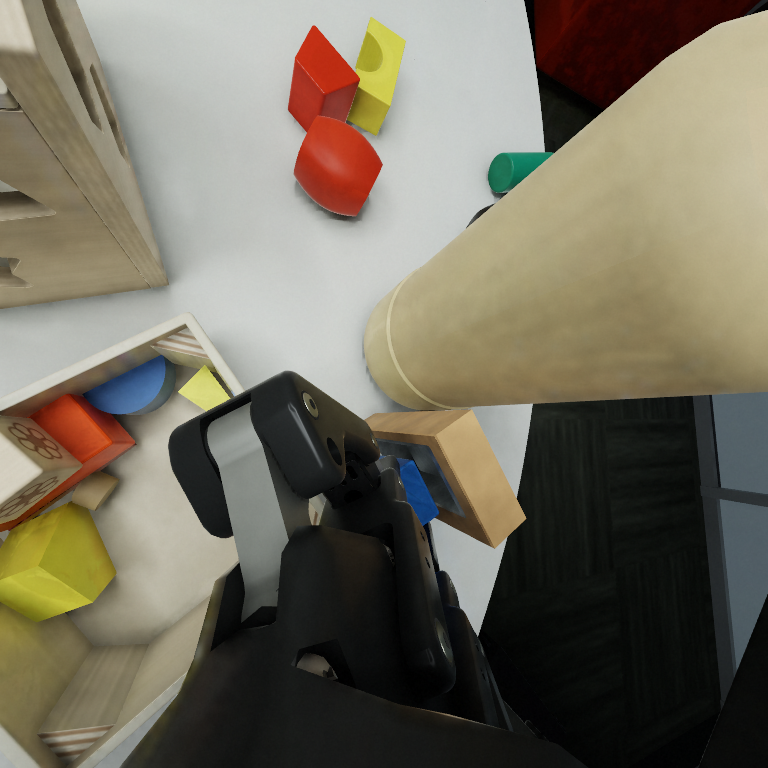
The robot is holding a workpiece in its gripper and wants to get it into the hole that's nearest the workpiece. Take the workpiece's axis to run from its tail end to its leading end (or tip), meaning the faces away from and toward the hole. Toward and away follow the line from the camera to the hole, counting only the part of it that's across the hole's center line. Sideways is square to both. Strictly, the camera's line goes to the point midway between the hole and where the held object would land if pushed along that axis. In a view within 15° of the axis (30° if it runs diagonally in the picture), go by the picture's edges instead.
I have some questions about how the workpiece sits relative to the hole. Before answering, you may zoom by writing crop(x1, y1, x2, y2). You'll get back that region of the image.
crop(330, 390, 510, 570)
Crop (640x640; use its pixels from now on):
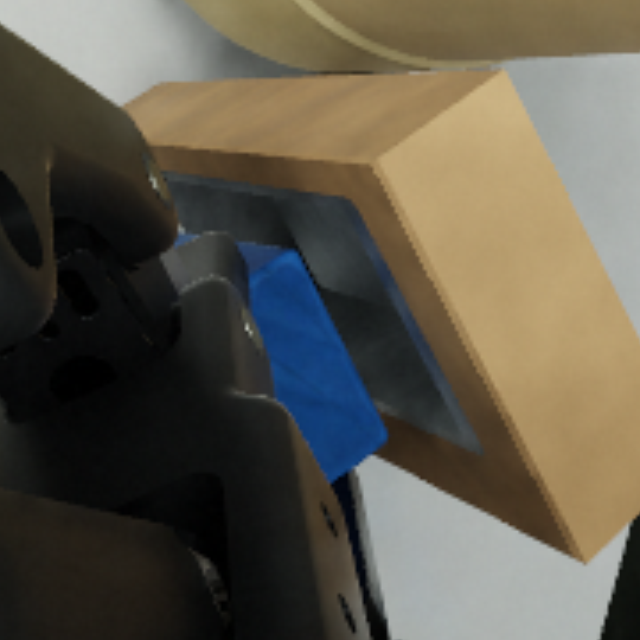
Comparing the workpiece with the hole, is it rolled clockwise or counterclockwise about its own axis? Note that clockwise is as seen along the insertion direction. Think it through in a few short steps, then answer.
Across its leading end, its midline runs from (205, 232) to (288, 398)
Matched to the hole, that would run from (206, 232) to (287, 397)
So it's rolled about 2° counterclockwise
Answer: counterclockwise
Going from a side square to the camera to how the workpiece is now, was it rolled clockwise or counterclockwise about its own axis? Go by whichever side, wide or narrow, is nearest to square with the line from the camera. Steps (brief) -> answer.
Across its leading end, its midline runs from (205, 232) to (288, 398)
Square to the camera, that would run from (195, 235) to (301, 399)
So it's rolled about 19° clockwise
Answer: clockwise
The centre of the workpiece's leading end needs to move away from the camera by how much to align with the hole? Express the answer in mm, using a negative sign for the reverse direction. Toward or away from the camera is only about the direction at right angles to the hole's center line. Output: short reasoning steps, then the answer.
Leading end at (247, 315), hole at (285, 287)
Gap along the axis ≈ 4.5 mm
Pushed straight in, it lands at (269, 299)
Its miss has a component of 19.5 px away from the camera
Scale that way ≈ 2.02 px/mm
Offset = 19.5 / 2.02 = 9.7 mm
Answer: -9.7
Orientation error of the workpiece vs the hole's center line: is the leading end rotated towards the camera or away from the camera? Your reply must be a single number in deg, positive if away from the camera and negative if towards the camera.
2
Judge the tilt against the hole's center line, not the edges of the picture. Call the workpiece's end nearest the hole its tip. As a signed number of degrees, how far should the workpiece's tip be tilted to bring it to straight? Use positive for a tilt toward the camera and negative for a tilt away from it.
+2°
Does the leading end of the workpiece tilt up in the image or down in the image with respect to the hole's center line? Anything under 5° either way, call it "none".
none
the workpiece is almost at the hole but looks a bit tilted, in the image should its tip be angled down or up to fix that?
its tip should be angled up.
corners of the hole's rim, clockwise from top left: (155, 177), (344, 209), (464, 439), (244, 342)
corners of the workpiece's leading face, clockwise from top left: (136, 222), (298, 245), (395, 440), (209, 366)
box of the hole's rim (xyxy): [155, 177, 464, 439]
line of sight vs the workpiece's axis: 72°
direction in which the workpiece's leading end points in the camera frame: [0.81, -0.43, 0.41]
